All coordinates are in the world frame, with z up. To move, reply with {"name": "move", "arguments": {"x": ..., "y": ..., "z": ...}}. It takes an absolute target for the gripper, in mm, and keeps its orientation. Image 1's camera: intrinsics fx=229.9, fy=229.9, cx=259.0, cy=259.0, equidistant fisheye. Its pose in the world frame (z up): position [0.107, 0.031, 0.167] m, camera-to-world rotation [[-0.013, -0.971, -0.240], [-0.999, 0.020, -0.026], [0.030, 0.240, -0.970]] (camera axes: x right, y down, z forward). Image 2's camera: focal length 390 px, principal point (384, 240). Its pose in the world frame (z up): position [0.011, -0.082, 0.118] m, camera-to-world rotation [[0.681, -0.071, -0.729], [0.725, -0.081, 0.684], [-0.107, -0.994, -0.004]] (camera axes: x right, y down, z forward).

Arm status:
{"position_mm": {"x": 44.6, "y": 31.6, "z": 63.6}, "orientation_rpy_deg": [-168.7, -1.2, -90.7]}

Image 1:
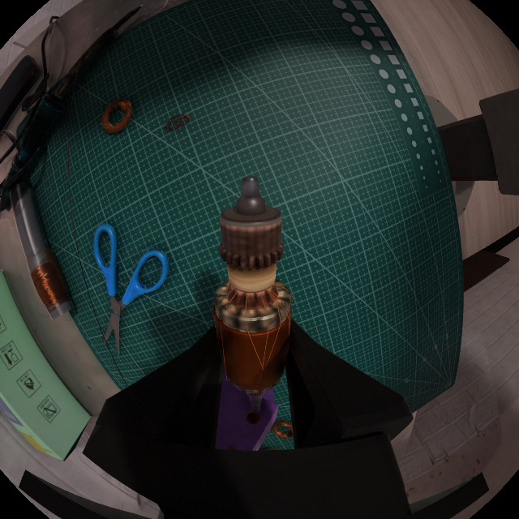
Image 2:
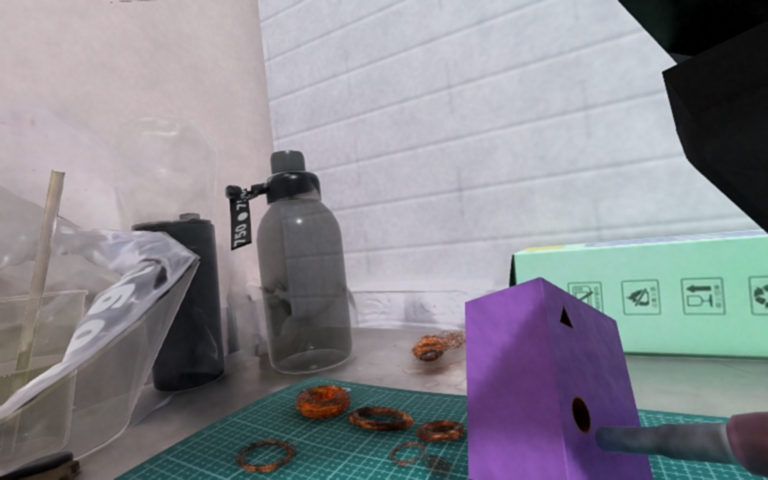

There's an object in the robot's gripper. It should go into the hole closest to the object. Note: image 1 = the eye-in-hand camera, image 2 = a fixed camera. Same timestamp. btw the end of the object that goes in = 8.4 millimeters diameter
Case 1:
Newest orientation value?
[-168.7, -1.2, -90.7]
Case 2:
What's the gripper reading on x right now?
44.6
